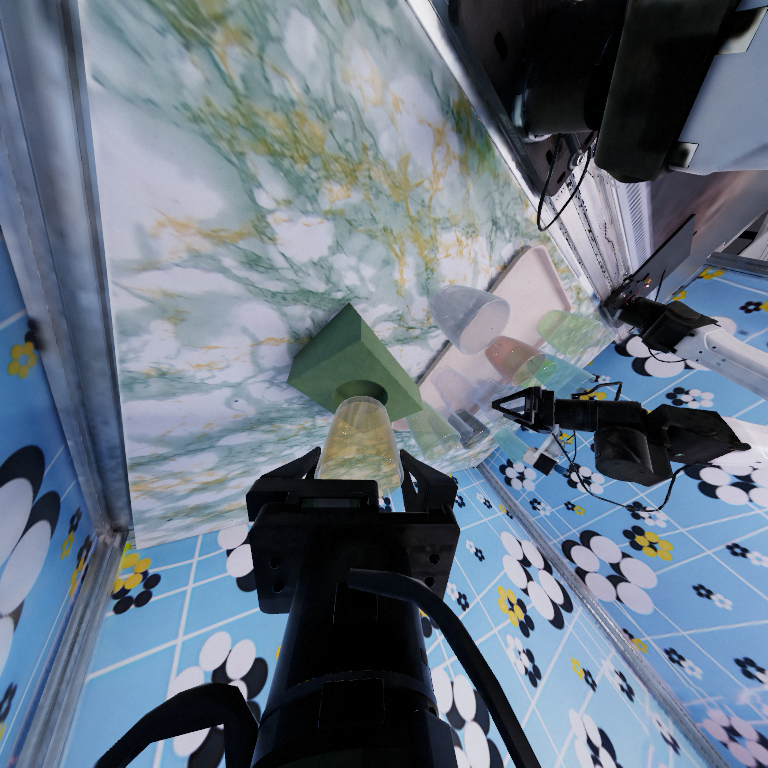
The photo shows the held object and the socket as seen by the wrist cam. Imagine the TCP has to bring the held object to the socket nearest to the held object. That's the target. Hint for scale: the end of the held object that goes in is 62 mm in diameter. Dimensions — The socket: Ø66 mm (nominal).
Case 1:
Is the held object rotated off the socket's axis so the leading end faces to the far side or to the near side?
far side
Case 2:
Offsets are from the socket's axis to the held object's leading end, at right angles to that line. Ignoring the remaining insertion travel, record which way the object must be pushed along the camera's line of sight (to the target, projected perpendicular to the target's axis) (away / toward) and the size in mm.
Away, 3 mm
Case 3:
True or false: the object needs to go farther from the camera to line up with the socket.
True
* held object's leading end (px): (361, 413)
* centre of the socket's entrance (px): (360, 398)
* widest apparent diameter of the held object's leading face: 49 px
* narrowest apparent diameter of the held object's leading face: 35 px
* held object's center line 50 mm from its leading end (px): (360, 451)
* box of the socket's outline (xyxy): [332, 379, 387, 414]
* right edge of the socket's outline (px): (387, 398)
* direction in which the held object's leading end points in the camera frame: [-0.07, -0.60, 0.80]
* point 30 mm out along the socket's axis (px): (360, 420)
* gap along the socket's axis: 2.4 cm
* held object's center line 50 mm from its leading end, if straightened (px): (361, 456)
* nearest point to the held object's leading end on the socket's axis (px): (360, 415)
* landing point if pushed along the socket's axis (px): (361, 397)
